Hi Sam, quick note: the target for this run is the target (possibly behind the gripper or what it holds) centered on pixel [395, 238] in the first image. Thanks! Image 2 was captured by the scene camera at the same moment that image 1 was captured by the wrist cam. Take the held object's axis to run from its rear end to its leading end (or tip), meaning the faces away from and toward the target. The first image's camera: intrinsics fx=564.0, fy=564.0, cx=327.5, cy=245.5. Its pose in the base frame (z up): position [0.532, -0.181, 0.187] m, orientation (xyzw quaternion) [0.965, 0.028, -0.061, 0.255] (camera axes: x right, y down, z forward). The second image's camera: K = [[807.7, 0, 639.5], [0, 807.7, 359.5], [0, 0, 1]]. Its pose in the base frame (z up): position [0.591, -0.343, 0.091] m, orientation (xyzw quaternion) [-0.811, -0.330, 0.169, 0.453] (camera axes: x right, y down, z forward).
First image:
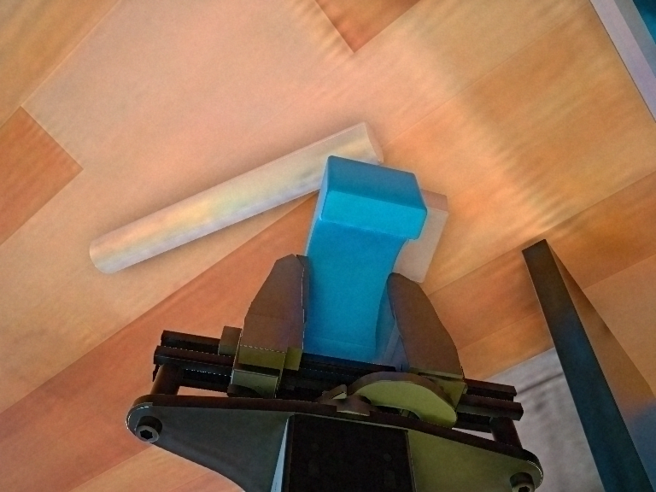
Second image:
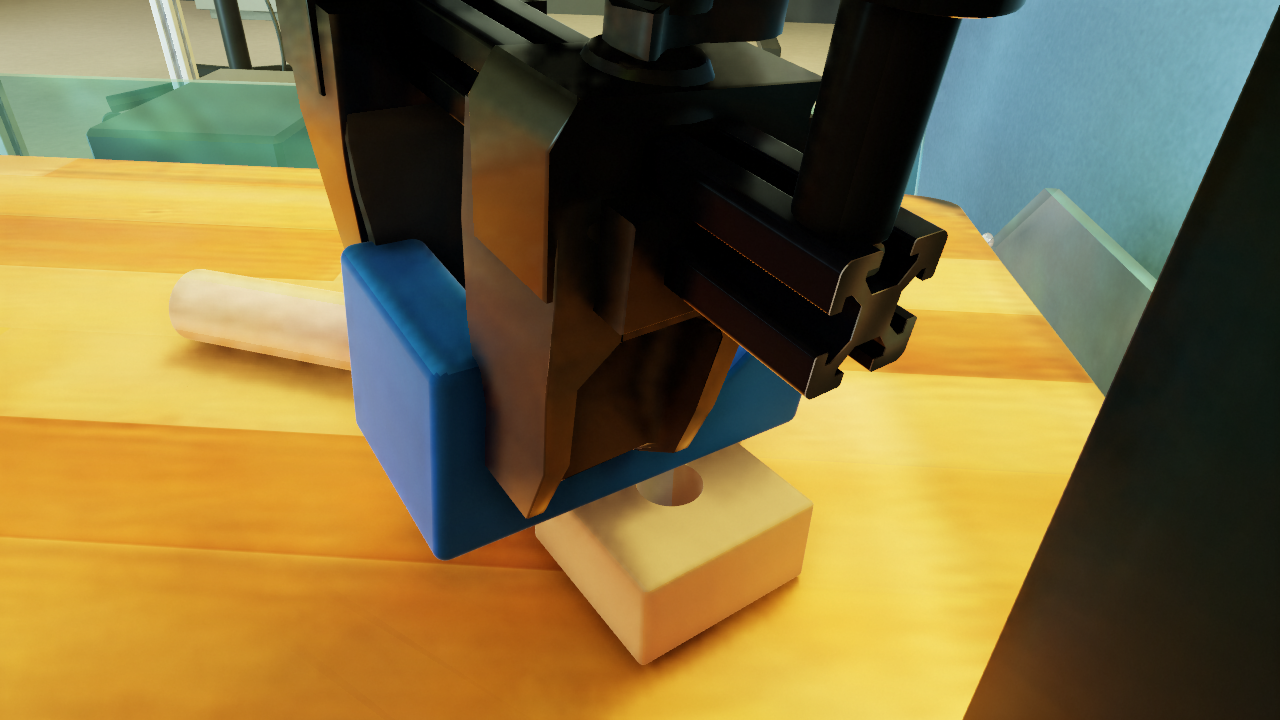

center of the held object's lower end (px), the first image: [350, 243]
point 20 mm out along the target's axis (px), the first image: [393, 269]
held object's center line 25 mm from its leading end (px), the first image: [352, 282]
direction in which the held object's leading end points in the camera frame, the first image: [0.01, -0.48, 0.88]
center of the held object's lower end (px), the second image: [587, 424]
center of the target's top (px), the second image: [670, 482]
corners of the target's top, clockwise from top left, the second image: [527, 466], [687, 400], [818, 499], [646, 595]
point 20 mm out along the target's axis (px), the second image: [677, 364]
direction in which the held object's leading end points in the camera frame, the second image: [-0.13, 0.80, 0.59]
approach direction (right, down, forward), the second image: [-0.02, 0.85, 0.53]
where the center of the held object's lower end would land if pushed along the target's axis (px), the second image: [588, 440]
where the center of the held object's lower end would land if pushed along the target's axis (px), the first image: [350, 239]

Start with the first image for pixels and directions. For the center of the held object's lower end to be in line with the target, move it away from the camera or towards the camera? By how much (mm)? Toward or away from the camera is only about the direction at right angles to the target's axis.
towards, 2.4 mm

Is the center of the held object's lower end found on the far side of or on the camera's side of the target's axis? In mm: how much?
far side, 2.4 mm

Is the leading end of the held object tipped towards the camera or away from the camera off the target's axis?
away

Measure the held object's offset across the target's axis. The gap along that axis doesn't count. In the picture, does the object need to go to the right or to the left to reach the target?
It needs to go to the right.

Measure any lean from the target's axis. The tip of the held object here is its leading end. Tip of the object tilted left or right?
Left

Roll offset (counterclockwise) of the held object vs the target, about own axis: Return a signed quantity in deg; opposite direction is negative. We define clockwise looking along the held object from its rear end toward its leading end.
-1

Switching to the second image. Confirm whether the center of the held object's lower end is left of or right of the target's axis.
left

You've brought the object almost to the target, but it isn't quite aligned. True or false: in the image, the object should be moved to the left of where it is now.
False
